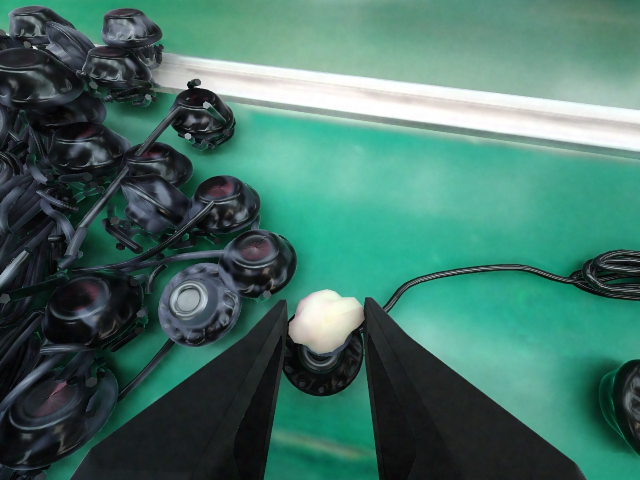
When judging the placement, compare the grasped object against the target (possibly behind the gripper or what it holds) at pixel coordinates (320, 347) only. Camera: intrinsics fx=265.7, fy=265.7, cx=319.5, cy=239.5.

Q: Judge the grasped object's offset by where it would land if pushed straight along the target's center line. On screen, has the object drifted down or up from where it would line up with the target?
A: Up
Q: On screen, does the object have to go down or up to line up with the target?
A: Down
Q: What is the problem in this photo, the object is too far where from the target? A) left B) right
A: B
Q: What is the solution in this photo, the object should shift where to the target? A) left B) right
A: A
